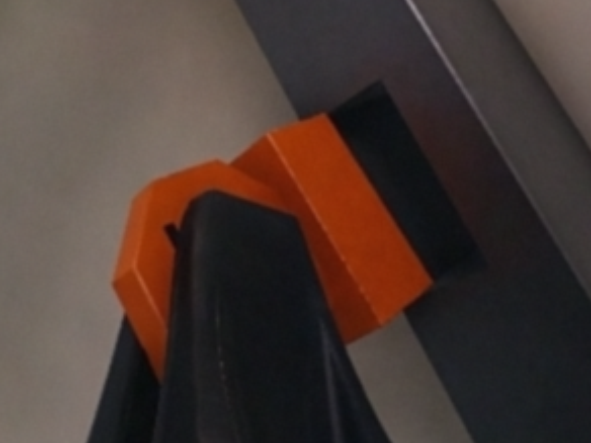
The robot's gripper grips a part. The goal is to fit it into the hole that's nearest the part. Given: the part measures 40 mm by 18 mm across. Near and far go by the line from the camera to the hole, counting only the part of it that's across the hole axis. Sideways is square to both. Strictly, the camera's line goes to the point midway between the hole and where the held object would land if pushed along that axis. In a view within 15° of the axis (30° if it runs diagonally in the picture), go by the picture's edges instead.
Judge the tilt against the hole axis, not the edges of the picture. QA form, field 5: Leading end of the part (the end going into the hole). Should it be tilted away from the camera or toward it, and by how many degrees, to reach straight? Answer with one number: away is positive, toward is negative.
-4°
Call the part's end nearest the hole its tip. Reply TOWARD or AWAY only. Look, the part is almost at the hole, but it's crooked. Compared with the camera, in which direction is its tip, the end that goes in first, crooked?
AWAY
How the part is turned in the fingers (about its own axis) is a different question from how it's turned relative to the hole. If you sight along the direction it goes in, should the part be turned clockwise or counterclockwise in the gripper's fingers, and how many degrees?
Clockwise, 3 degrees
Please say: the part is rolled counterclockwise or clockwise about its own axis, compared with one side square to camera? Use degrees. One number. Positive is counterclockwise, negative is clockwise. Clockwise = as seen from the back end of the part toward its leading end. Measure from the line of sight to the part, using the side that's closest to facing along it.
+4
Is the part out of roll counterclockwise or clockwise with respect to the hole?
Counterclockwise
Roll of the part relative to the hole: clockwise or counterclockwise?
Counterclockwise
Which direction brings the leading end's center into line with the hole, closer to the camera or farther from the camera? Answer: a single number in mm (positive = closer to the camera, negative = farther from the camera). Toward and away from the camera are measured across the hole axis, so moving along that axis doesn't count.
+13.0
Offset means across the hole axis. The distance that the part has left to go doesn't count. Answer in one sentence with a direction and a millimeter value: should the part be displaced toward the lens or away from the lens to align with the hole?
It should be displaced 13.0 mm toward the lens.
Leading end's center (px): (348, 214)
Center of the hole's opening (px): (397, 187)
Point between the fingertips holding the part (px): (221, 229)
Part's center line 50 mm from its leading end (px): (187, 303)
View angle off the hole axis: 36°
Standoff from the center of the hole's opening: 2.2 mm
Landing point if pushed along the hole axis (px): (354, 210)
